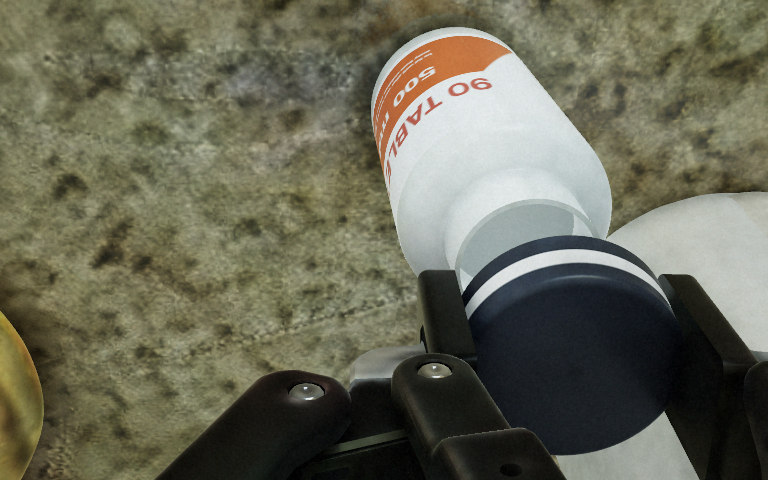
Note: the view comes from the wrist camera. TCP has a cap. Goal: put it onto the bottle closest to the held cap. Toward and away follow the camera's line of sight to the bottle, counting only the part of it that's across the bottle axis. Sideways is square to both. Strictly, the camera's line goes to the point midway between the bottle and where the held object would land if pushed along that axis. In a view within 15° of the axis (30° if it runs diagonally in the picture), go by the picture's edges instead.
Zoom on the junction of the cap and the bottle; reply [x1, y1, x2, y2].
[418, 130, 768, 480]
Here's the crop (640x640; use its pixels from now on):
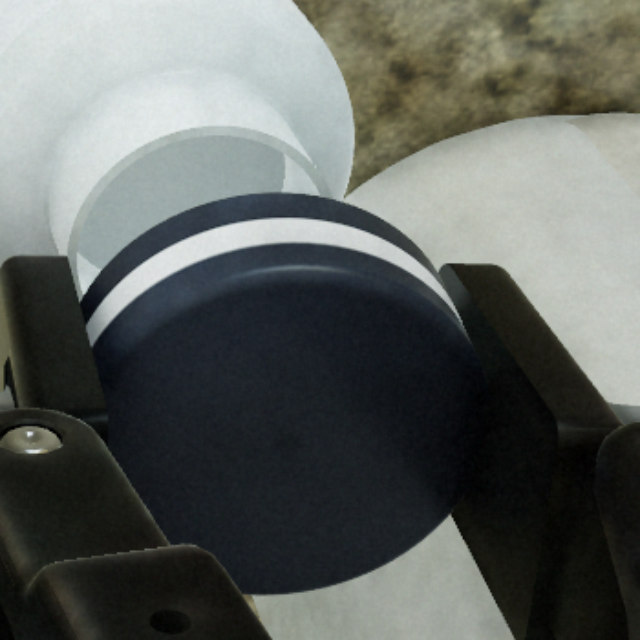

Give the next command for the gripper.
Swing the cap's tail end 6 degrees to the right, pivoting on its leading end. Then slide it straight on.
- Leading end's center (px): (257, 358)
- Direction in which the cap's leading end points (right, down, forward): [0.00, -0.50, 0.87]
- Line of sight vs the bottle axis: 33 degrees
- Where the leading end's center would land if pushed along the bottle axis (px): (204, 249)
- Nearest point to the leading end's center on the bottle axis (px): (256, 358)
